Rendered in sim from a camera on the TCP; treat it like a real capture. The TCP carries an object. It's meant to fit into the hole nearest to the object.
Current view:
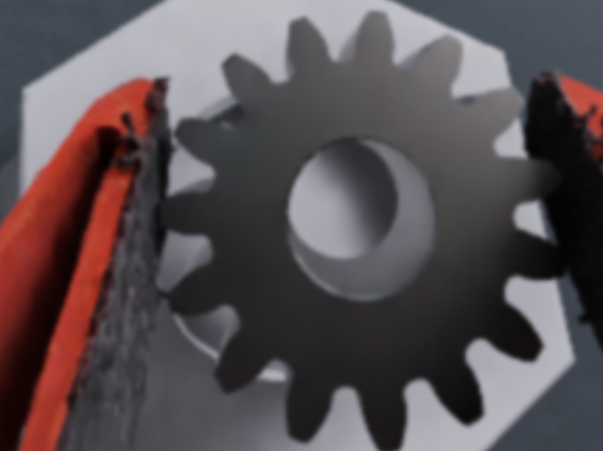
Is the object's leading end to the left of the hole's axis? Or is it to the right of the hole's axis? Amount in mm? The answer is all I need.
Right, 4 mm
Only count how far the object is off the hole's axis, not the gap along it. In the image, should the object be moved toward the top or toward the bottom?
Bottom
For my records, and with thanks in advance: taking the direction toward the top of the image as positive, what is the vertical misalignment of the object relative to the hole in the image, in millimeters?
+2 mm
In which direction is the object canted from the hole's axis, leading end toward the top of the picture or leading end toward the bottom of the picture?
Up
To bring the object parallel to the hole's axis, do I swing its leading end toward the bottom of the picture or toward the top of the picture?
Down
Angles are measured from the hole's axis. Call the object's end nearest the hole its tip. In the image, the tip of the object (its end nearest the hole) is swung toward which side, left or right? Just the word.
right
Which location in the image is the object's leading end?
[341, 196]
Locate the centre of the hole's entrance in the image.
[288, 220]
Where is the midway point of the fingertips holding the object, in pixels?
[344, 144]
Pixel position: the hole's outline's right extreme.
[425, 221]
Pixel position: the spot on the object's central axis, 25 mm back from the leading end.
[361, 215]
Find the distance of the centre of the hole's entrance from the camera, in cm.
13.6 cm
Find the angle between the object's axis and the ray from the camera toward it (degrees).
6.2°
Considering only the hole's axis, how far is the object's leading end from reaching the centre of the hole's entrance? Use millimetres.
Hard to tell when looking along the axis: roughly 15 to 29 mm. A look from the side would help.
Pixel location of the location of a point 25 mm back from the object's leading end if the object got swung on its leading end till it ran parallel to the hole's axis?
[385, 176]
